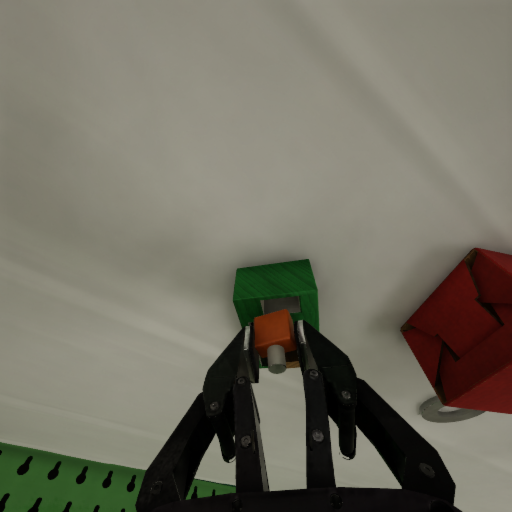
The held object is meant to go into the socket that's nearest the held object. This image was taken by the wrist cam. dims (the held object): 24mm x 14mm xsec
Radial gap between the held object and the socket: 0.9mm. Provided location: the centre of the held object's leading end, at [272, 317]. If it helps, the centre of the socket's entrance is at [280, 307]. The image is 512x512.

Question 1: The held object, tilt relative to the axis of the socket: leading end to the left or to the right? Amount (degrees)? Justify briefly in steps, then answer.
Leading end at [272, 317]
30 mm back along its center line: [276, 359]
If it were straight, that would be at [275, 359]
The difference has a component of 1.3 px to the right
At about 1.76 px/mm, that's 1.3 / 1.76 = 0.7 mm
Its tail end leans asin(0.7 / 30) = 1° that way, so its leading end points to the left
So: Left, 1 degree
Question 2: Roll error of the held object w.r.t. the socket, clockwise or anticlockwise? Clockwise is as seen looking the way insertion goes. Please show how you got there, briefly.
Across its leading end, its midline runs from [257, 322] to [289, 313]
Matched to the socket, that would run from [256, 320] to [289, 315]
So it's rolled about 12° anticlockwise
So: Anticlockwise
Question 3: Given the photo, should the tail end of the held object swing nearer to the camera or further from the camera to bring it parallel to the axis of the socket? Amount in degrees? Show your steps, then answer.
If it were straight, the held object would be seen about 50° from end-on
It's seen about 49° from end-on
Its tail end leans 50 - 49 = 1° nearer to the camera, so its leading end points further from the camera
So: Further, 1 degree
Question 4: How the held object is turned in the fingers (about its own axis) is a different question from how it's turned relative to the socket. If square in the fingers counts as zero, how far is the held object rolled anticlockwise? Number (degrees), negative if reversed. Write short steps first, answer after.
Across its leading end, its midline runs from [257, 322] to [289, 313]
Square in the fingers, that would run from [256, 319] to [289, 315]
So it's rolled about 13° anticlockwise
So: 13
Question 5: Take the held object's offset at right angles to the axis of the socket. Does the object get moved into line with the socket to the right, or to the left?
right
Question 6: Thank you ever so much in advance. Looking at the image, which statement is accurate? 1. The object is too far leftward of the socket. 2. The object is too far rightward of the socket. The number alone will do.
1
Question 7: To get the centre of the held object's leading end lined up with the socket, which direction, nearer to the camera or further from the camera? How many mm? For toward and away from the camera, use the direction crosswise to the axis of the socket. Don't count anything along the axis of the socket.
Nearer, 3.7 mm
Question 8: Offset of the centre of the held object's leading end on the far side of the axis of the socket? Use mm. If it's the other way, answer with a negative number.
3.7
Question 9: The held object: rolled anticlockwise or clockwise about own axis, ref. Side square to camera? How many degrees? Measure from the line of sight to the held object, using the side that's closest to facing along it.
Anticlockwise, 17 degrees
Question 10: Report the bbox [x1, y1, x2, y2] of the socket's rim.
[259, 296, 301, 317]
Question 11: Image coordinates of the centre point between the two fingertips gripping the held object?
[275, 339]
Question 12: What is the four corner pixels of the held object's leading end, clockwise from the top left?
[253, 316], [286, 306], [292, 319], [260, 328]
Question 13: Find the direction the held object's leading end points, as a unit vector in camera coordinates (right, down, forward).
[-0.01, -0.56, 0.83]
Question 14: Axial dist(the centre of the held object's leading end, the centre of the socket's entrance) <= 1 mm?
No
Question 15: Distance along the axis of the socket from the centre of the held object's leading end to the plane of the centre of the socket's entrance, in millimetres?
5.7 mm
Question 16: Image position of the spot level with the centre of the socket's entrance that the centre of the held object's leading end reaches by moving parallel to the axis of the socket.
[272, 311]
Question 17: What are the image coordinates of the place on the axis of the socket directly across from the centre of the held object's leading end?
[281, 313]
